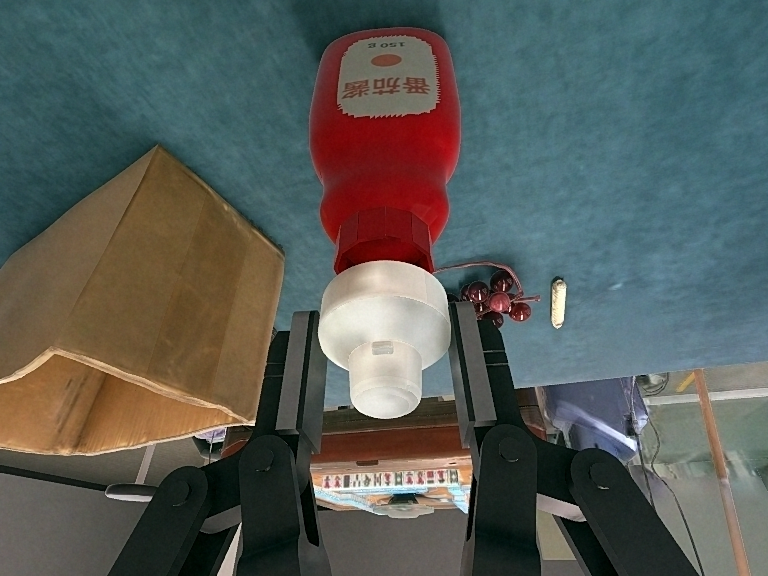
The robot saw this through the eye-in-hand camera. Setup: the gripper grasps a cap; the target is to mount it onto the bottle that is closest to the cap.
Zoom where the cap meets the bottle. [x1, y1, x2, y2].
[240, 180, 500, 440]
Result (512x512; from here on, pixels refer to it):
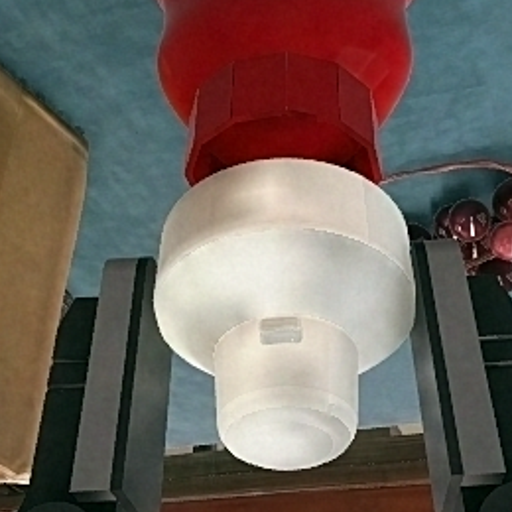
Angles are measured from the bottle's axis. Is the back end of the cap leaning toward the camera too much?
Yes
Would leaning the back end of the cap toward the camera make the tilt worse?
Yes
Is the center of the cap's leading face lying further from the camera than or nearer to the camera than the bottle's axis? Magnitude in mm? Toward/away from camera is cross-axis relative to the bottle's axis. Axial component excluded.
0.0 mm
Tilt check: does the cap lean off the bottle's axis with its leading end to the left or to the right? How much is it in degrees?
left, 1°
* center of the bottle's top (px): (282, 176)
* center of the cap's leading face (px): (284, 247)
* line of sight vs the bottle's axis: 52°
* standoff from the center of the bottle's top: 15.3 mm
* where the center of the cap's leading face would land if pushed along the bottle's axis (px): (285, 176)
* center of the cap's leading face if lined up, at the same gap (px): (282, 247)
